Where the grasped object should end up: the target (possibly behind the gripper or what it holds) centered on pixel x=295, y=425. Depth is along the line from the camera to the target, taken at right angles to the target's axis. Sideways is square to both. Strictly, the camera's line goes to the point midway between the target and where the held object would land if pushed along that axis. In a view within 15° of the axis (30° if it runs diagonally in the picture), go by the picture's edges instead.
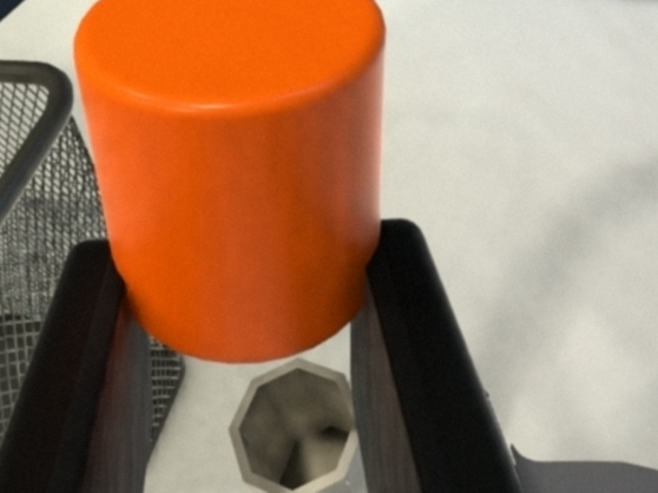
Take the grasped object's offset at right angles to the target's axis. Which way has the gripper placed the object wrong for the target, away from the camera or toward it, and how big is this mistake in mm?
Toward the camera, 8.0 mm.

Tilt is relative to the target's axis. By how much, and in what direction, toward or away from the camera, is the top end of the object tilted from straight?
3° away from the camera

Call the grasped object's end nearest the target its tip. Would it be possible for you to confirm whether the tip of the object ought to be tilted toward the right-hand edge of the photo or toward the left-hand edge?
It ought to be tilted toward the right-hand edge.

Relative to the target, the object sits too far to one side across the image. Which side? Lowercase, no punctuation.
right

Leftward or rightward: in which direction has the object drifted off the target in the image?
Rightward

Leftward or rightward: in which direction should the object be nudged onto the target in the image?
Leftward
